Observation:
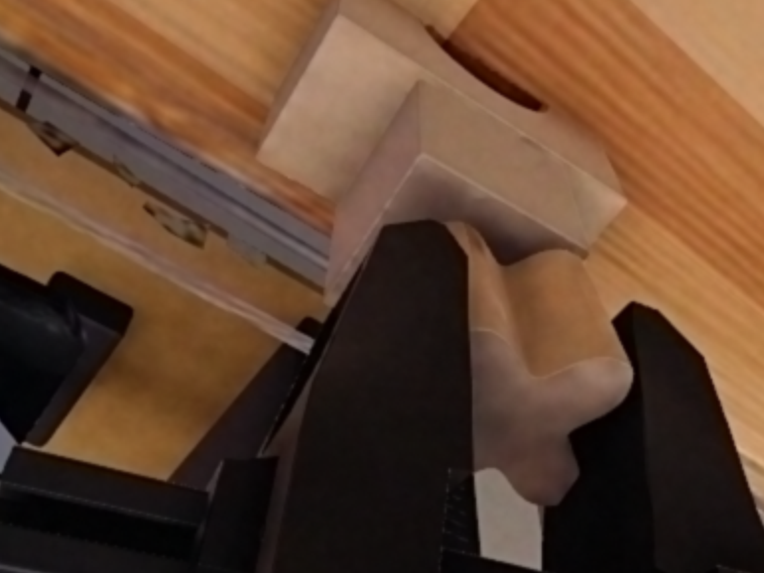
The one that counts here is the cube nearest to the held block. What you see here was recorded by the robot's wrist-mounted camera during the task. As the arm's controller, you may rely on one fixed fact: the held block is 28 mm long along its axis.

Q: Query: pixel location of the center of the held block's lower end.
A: (485, 306)
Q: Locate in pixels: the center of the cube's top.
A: (456, 278)
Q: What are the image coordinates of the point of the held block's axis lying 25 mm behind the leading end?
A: (511, 410)
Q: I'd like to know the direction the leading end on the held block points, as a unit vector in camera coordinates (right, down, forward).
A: [-0.14, -0.55, 0.82]
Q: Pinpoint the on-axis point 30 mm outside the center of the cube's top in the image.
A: (468, 413)
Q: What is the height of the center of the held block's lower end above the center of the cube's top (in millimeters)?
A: 3.8 mm
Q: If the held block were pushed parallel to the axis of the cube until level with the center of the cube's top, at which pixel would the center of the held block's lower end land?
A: (483, 292)
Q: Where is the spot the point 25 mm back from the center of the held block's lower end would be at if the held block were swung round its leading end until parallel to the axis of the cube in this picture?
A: (501, 420)
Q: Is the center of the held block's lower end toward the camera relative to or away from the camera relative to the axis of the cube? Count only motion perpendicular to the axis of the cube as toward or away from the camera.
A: Away
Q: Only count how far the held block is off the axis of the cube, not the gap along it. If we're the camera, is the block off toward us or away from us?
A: away from us
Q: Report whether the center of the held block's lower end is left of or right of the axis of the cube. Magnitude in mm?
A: Right, 3.9 mm
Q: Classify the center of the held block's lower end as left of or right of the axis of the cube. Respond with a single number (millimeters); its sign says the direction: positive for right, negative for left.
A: 3.9
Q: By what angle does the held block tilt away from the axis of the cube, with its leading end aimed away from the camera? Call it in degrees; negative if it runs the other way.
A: 3
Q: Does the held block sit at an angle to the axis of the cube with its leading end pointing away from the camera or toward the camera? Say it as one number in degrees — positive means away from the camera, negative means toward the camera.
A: 3
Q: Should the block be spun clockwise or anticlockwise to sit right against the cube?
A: clockwise
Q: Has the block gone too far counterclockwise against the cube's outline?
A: Yes
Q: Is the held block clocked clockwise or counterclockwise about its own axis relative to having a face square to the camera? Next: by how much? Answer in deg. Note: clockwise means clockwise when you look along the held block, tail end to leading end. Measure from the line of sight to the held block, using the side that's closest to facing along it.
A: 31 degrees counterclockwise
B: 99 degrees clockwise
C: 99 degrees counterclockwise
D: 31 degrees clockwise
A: D
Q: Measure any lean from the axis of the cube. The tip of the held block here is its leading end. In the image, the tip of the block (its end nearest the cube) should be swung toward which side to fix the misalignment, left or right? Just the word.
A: right
